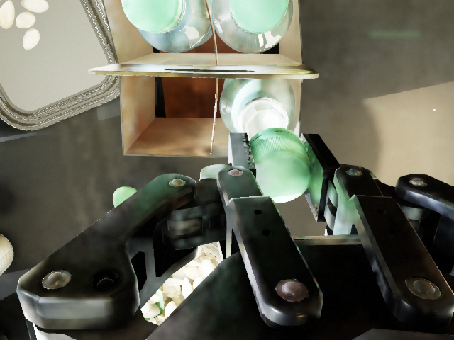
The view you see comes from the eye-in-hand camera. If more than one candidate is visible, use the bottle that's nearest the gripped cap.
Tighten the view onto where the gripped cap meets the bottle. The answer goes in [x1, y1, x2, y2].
[220, 90, 350, 220]
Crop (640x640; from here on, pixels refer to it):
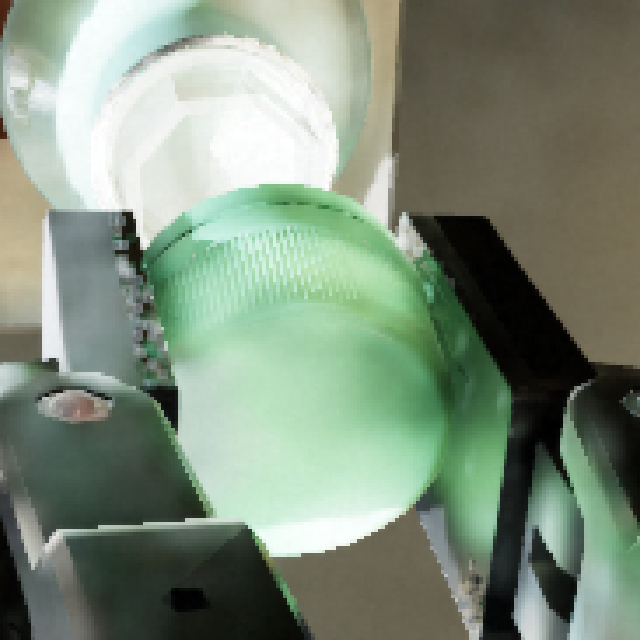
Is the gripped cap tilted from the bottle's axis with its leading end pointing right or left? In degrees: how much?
Left, 3 degrees
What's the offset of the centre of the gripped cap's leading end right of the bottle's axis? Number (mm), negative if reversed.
1.4
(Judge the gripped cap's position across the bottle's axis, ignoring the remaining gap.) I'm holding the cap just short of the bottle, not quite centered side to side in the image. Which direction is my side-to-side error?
Rightward.
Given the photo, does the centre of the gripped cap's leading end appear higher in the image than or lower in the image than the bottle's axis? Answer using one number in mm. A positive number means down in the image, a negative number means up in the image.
3.6
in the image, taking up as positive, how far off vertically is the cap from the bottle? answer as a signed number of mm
-3.6 mm
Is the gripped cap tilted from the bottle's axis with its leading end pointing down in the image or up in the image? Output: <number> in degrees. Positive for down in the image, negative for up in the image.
-17
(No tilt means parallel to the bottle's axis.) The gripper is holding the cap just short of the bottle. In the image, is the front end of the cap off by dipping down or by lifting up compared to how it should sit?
up
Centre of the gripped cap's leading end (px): (265, 306)
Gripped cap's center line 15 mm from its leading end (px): (292, 411)
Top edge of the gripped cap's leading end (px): (278, 180)
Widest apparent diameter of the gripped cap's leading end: 291 px
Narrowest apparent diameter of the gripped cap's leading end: 235 px
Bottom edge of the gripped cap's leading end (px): (254, 421)
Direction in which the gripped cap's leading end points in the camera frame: [-0.05, -0.59, 0.80]
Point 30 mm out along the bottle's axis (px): (254, 277)
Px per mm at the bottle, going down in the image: 10.0
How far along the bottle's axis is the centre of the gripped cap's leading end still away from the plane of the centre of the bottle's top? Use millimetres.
Unclear from nearly end-on: about 16 to 37 mm. A look from the side would settle it.
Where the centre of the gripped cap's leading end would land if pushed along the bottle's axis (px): (239, 231)
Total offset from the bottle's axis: 3.9 mm
